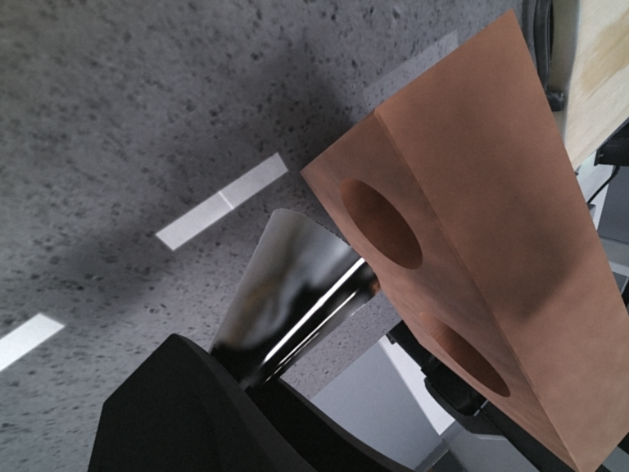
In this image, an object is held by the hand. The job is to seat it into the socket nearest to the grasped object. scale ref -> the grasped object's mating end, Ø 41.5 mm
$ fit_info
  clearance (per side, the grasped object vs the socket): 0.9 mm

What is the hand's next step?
Tilt the object's back end 14° up in the image and 10° away from the camera, pivoting on its leading end. Shift the object 4.1 mm down in the image and 12.4 mm away from the camera. Then slide it straight in.

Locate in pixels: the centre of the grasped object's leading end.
(322, 253)

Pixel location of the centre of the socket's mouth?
(376, 225)

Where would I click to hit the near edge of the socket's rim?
(397, 210)

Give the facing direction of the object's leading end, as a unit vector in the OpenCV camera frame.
[0.59, -0.74, 0.31]

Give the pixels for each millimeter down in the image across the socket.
2.6

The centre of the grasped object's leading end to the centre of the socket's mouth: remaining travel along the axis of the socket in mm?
24.4 mm

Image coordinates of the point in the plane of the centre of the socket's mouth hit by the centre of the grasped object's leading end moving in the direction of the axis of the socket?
(379, 208)

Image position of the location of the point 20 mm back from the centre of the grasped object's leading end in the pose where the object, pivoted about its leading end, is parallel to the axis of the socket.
(273, 293)
